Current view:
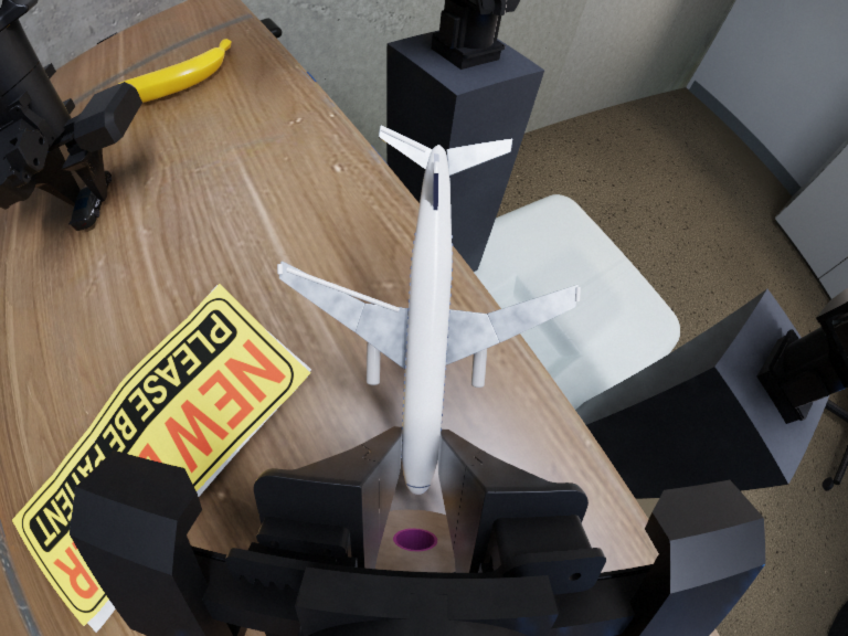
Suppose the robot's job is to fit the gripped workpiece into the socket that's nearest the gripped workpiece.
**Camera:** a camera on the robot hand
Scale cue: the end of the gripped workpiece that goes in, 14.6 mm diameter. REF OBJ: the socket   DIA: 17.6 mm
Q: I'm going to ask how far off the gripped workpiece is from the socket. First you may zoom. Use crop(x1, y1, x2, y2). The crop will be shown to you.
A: crop(290, 350, 520, 580)
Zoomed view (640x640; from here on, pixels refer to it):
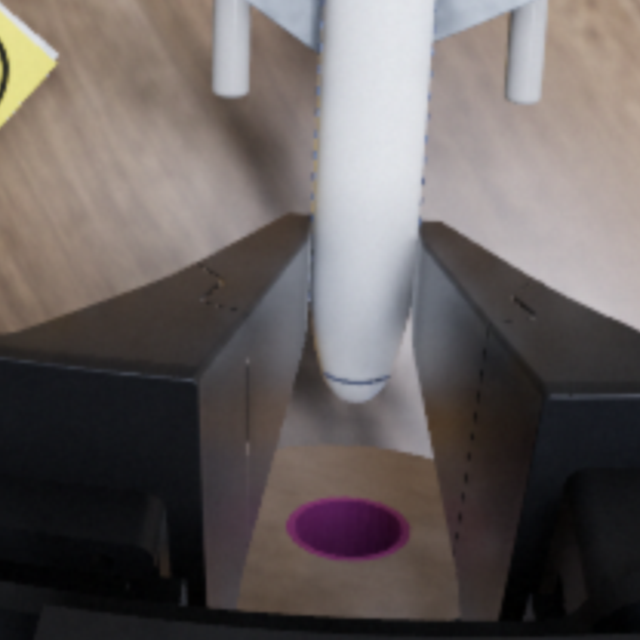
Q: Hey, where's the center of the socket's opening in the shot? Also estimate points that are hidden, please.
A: (348, 527)
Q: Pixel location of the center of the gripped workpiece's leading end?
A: (353, 400)
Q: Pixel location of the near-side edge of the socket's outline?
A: (346, 556)
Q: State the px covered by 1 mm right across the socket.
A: 6.1
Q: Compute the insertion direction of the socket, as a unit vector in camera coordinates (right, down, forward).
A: [-0.06, 1.00, 0.03]
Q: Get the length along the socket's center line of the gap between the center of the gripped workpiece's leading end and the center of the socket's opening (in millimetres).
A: 25.8
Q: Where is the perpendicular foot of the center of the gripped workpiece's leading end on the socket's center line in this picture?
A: (356, 393)
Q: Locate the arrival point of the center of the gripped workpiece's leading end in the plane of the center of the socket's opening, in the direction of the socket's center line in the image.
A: (345, 536)
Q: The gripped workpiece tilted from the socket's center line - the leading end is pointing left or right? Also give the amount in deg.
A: 0°
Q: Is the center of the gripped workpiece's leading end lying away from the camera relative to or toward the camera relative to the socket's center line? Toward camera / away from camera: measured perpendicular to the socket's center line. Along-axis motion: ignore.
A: toward
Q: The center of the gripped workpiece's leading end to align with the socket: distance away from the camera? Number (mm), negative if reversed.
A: 2.8
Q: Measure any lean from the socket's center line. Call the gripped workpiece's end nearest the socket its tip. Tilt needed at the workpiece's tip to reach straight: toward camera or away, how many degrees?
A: Toward, 3°
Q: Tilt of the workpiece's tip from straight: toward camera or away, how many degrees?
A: Away, 3°
